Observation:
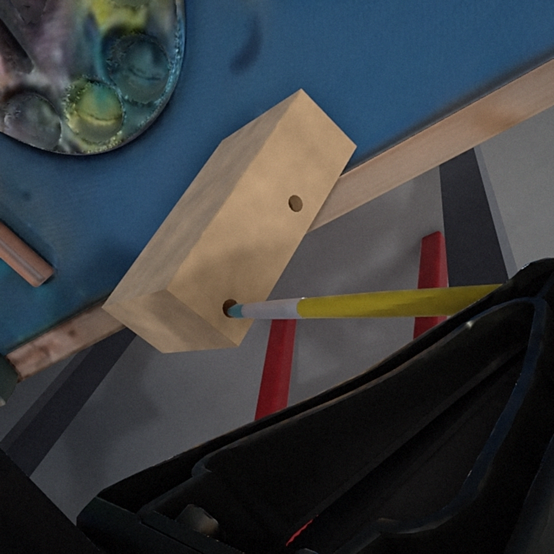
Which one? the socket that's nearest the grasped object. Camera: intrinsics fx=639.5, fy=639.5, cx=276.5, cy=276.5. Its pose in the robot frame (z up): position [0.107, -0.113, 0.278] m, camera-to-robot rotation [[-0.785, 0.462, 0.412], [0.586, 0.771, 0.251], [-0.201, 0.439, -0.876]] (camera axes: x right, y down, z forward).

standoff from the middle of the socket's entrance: 3.1 mm
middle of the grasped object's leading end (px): (229, 311)
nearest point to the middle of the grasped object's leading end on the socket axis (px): (235, 307)
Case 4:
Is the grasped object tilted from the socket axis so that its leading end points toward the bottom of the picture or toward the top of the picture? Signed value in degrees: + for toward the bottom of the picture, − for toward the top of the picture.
-3
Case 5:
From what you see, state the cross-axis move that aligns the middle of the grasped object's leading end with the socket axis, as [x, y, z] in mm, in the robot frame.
[-1.4, 0.4, -2.0]
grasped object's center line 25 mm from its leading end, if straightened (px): (272, 304)
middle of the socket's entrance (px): (230, 308)
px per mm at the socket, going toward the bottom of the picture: 3.1
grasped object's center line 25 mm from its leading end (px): (268, 309)
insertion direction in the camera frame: [-0.54, 0.13, 0.83]
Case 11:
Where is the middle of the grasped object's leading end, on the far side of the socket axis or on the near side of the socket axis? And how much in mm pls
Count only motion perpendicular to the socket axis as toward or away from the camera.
near side, 2.3 mm
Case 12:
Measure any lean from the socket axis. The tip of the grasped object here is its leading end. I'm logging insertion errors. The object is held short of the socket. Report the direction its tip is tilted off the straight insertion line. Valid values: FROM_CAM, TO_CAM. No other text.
FROM_CAM
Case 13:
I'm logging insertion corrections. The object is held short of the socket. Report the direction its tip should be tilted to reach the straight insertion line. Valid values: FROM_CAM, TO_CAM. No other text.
TO_CAM
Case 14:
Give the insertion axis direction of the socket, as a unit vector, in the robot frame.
[0.83, -0.01, -0.56]
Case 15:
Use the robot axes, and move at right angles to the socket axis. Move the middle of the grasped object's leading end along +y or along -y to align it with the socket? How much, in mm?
+y, 0.4 mm
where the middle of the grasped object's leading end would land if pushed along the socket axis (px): (225, 312)
